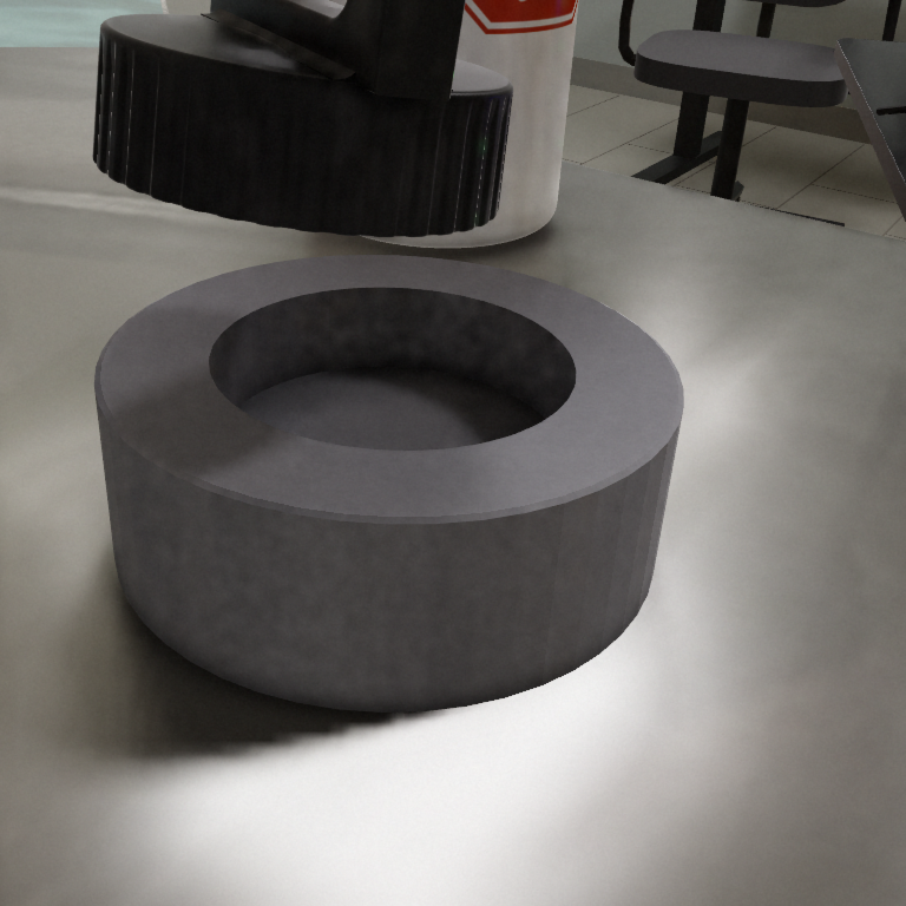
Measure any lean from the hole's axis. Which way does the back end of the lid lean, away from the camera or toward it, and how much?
Away from the camera, 5 degrees.
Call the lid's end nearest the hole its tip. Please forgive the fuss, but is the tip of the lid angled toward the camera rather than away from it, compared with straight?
Yes
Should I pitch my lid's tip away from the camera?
Yes.
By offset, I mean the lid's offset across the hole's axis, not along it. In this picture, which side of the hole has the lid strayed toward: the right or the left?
It has strayed toward the left.
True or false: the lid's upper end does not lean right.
false
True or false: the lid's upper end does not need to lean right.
true
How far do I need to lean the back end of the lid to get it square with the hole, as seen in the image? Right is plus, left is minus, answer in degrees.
-6°
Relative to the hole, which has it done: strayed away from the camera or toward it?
toward
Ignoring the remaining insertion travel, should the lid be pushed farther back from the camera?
Yes.
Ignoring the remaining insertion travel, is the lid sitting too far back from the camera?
No.
